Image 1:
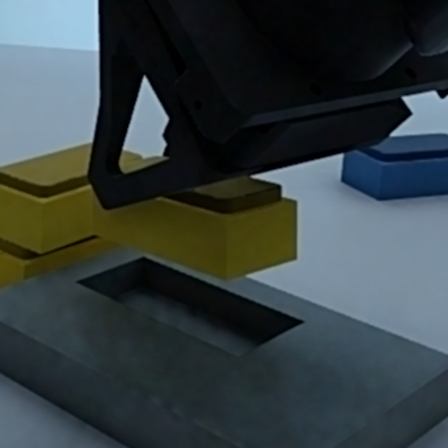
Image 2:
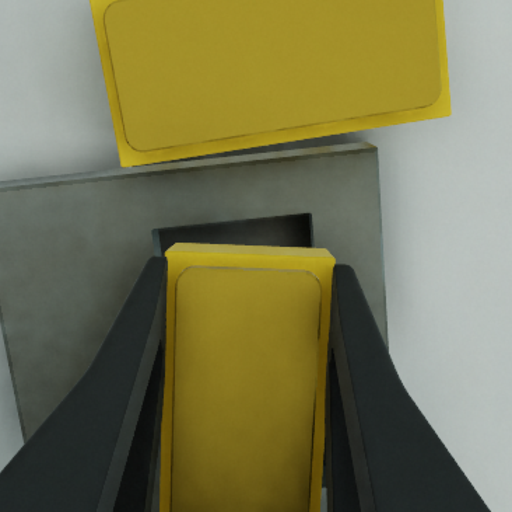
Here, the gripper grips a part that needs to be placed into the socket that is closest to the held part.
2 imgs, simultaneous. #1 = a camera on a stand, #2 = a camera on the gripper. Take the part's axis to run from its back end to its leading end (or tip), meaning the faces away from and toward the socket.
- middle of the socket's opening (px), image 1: (186, 301)
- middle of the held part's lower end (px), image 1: (189, 246)
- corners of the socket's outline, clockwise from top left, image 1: (74, 281), (143, 256), (305, 321), (238, 356)
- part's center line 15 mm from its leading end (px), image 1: (189, 202)
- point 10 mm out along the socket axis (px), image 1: (188, 273)
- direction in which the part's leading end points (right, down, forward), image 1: [0.03, 0.99, 0.14]
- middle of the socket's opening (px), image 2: (246, 363)
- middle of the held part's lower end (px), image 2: (244, 393)
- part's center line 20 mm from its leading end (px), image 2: (243, 421)
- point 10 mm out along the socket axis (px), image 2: (246, 378)
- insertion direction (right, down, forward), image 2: [0.02, -0.29, 0.96]
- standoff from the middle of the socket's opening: 20 mm
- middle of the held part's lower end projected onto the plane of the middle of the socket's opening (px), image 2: (245, 364)
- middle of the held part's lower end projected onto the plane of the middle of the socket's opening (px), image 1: (185, 301)
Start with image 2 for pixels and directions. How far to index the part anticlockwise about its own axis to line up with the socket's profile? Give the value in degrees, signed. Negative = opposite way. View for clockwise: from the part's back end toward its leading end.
8
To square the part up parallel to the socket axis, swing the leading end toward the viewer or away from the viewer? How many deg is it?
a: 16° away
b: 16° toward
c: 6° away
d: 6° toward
d
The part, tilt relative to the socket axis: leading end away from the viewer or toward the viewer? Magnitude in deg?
away, 6°
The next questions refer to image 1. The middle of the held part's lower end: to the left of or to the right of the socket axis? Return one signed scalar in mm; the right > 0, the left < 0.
0
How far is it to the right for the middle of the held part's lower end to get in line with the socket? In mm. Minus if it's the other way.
0
